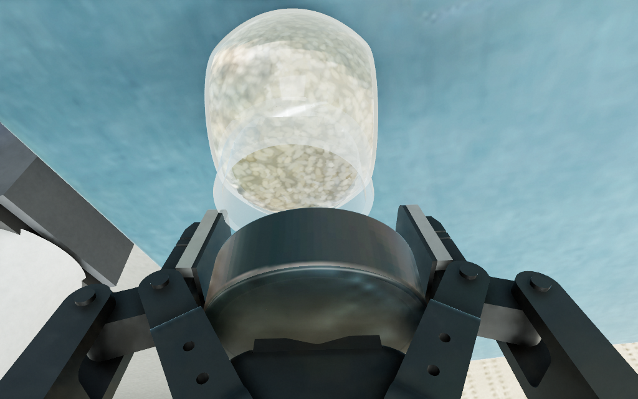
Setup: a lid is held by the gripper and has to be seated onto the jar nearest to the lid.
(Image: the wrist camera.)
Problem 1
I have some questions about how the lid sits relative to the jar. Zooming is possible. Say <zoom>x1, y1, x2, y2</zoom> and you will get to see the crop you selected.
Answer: <zoom>150, 30, 470, 350</zoom>
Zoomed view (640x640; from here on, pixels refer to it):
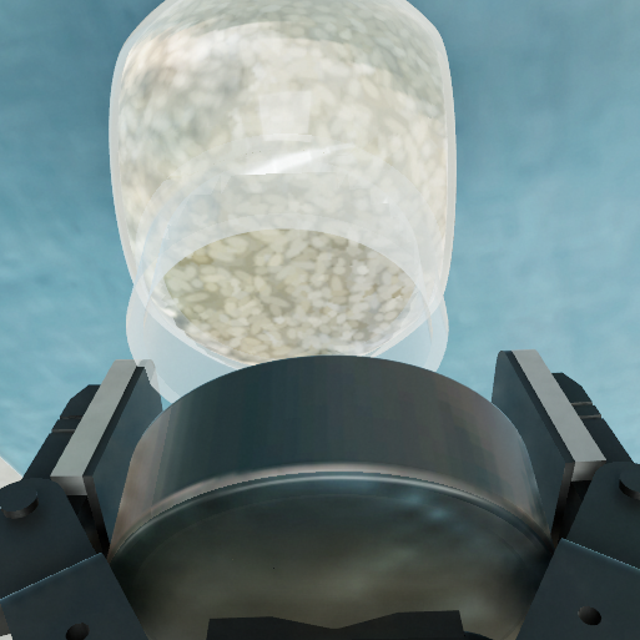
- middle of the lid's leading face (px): (331, 496)
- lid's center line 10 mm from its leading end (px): (331, 550)
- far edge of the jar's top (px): (292, 440)
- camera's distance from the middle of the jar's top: 12.8 cm
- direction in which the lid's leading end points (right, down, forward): [-0.02, -0.66, 0.75]

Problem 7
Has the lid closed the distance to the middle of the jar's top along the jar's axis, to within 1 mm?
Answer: no
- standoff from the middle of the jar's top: 29 mm
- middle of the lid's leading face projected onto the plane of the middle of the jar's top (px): (327, 365)
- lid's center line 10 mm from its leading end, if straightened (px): (332, 553)

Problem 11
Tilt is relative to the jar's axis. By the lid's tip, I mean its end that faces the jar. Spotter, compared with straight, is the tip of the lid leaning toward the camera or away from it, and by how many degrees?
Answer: Away from the camera, 4°

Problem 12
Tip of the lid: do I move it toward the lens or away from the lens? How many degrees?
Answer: Toward the lens, 4°

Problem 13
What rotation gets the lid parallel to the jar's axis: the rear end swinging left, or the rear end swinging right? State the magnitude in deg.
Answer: 1° right

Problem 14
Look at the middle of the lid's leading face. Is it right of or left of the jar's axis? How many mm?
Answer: 7 mm right

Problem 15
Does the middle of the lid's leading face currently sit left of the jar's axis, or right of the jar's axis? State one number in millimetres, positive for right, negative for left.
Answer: +7

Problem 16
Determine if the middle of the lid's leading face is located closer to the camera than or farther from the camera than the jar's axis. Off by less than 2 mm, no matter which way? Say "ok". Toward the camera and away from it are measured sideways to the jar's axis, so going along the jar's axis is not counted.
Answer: farther
